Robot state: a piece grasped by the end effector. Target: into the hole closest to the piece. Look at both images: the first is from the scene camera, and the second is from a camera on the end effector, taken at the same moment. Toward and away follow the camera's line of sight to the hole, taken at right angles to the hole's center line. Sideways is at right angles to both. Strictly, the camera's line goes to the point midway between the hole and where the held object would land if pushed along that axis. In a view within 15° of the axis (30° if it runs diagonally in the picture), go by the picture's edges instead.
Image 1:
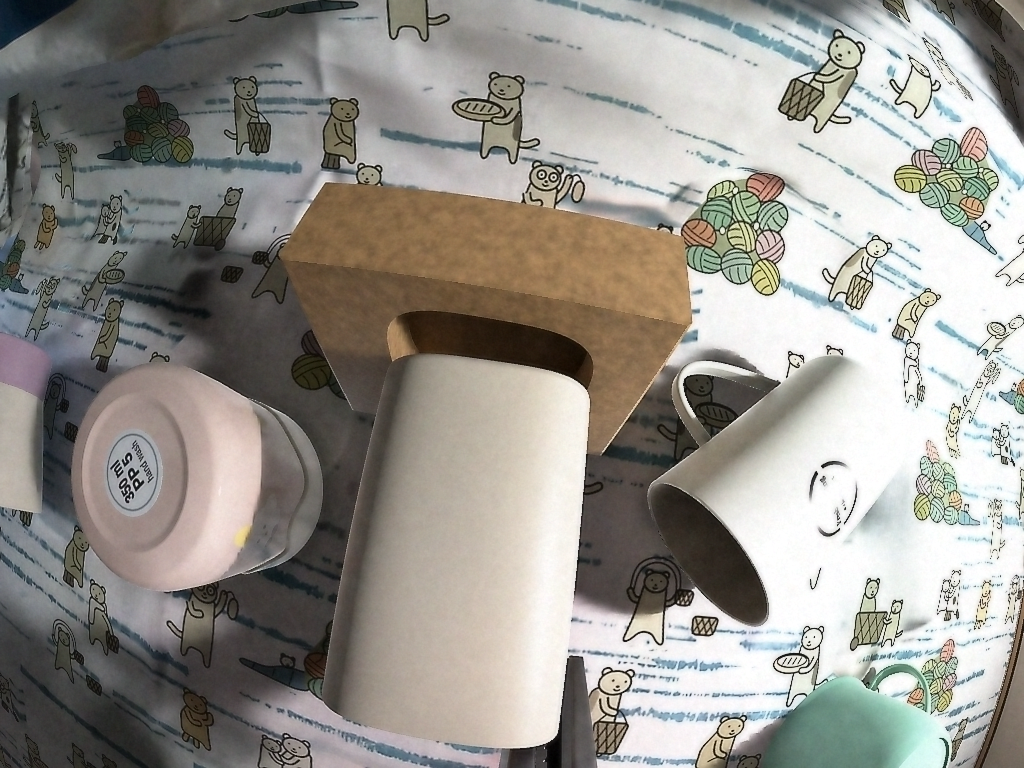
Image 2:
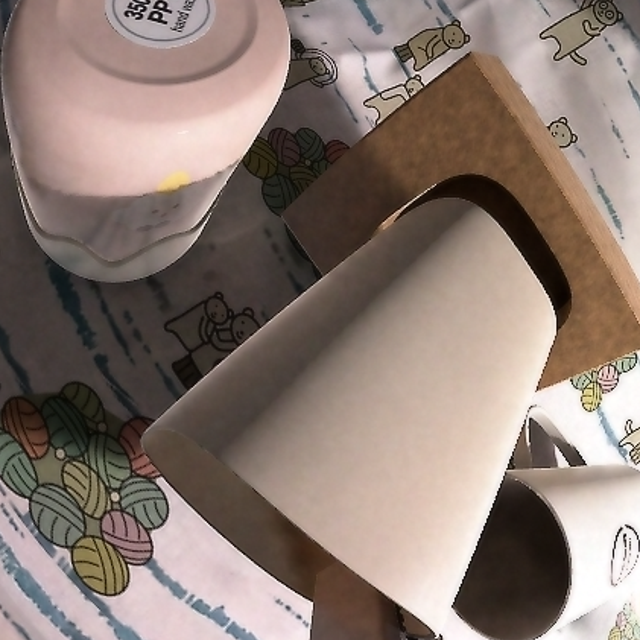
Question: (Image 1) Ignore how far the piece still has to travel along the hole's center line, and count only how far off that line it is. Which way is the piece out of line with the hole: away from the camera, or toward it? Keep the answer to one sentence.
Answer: It is out of line away from the camera.
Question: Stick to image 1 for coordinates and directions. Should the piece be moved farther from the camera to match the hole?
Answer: No
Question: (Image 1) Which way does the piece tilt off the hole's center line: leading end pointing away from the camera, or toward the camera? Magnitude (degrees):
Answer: Toward, 7°
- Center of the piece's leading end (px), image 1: (488, 396)
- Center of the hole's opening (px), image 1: (487, 377)
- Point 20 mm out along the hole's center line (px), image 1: (475, 430)
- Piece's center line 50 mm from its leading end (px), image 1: (465, 542)
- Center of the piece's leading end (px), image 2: (453, 295)
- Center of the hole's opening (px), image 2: (463, 281)
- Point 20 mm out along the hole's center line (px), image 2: (444, 307)
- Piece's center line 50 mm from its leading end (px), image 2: (381, 389)
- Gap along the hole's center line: 5.1 mm
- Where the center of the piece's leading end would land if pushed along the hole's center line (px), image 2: (458, 288)
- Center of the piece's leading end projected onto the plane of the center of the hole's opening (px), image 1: (491, 383)
